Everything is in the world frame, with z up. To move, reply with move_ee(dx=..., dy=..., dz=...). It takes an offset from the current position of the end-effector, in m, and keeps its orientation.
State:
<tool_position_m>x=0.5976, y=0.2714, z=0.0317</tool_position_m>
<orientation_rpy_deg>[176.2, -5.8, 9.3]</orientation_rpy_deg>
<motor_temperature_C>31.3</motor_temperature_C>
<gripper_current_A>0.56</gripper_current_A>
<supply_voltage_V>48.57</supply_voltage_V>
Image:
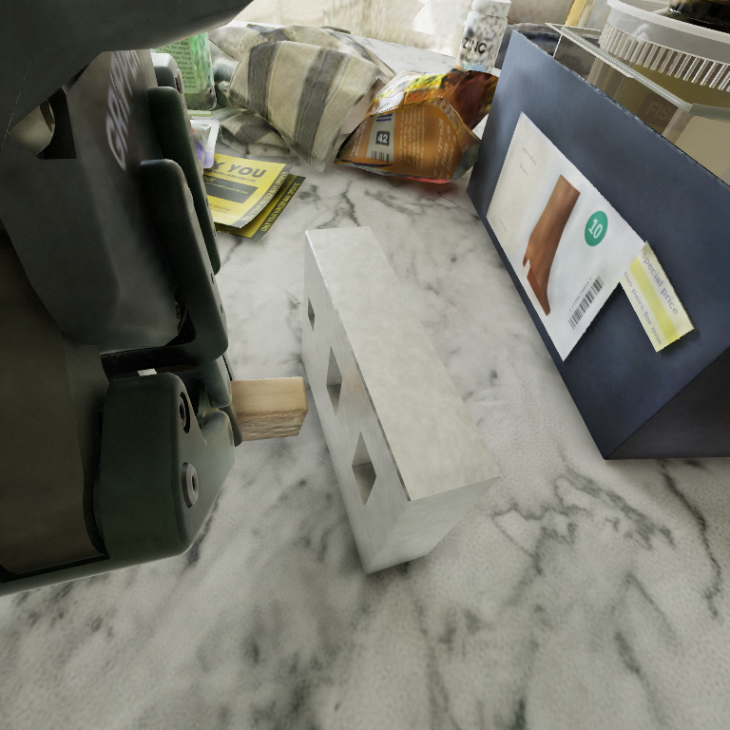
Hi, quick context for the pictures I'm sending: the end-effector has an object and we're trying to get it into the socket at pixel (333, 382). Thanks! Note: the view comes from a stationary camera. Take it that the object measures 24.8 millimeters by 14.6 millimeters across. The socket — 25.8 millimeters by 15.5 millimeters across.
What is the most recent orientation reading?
[176.2, -5.8, 9.3]
